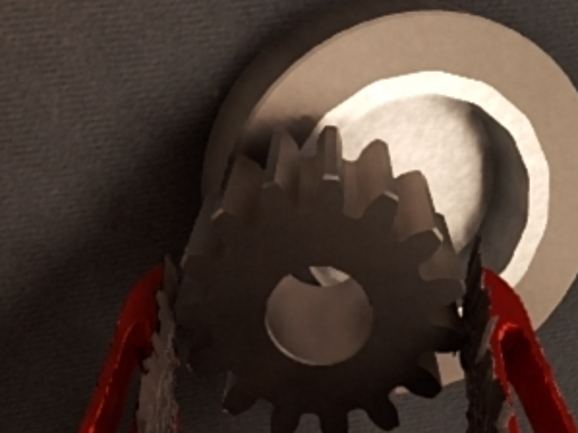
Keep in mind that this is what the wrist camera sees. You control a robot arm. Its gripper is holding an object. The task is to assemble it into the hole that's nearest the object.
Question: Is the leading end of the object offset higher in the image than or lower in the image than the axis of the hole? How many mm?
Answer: 1.7 mm lower
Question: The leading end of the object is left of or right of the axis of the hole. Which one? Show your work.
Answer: Leading end at (320,244), hole at (418,211)
Gap along the axis ≈ 6.8 mm
Pushed straight in, it lands at (310,229)
Its miss has a component of 107.8 px left
Scale that way ≈ 5.37 px/mm
Offset = 107.8 / 5.37 = 20.1 mm
So: Left
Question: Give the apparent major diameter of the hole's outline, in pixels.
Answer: 243
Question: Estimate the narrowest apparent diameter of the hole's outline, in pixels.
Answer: 215
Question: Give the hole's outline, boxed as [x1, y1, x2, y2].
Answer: [299, 94, 529, 323]
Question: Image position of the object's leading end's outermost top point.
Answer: (322,124)
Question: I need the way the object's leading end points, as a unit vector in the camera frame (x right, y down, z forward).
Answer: [0.07, -0.22, 0.97]
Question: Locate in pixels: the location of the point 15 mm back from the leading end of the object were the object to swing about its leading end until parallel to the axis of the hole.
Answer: (347,282)
